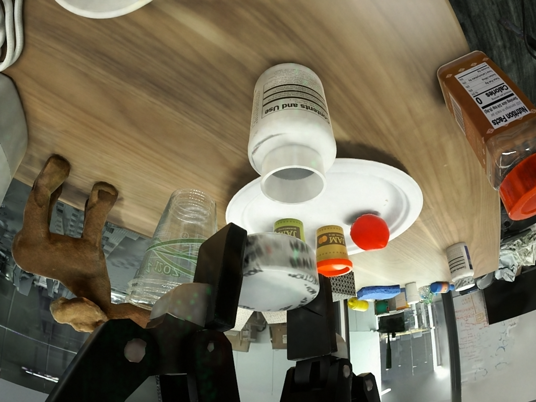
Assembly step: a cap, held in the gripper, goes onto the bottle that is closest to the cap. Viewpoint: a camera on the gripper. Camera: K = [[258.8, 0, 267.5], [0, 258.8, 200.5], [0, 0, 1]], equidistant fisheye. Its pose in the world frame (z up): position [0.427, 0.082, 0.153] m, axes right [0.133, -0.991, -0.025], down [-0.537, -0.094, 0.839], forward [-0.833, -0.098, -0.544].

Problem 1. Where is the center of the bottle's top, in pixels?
(293, 187)
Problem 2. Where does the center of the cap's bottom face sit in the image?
(268, 259)
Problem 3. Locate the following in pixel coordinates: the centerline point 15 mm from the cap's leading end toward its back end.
(268, 291)
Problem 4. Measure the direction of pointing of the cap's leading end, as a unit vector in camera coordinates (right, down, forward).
[0.01, -0.70, 0.72]
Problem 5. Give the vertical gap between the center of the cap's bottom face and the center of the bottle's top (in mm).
34.3 mm
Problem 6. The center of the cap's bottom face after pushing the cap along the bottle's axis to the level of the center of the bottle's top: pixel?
(270, 191)
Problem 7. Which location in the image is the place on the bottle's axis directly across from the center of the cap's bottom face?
(295, 256)
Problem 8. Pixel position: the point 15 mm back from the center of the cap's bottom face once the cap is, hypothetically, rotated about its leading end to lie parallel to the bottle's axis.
(267, 294)
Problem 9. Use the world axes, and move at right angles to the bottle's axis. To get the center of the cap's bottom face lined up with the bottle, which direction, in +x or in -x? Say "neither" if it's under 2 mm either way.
+x
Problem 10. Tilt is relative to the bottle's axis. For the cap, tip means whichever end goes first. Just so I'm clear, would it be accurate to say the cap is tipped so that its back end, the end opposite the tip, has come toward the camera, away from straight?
Yes
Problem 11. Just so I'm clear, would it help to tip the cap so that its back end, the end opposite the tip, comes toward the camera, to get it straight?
No
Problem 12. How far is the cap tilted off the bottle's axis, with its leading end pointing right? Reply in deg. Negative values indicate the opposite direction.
-1
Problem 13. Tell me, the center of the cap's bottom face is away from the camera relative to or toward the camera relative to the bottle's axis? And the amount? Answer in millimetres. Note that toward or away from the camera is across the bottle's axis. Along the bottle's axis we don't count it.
Away, 3.2 mm
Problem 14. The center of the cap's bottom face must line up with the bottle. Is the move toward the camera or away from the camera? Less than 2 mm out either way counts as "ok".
Toward
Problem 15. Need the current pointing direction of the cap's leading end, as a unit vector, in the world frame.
[-0.22, -0.02, -0.98]
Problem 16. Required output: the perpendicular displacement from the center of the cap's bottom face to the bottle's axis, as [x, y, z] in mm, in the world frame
[5.2, -10.3, 0.0]
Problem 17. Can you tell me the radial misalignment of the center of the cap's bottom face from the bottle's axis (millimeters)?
11.6 mm
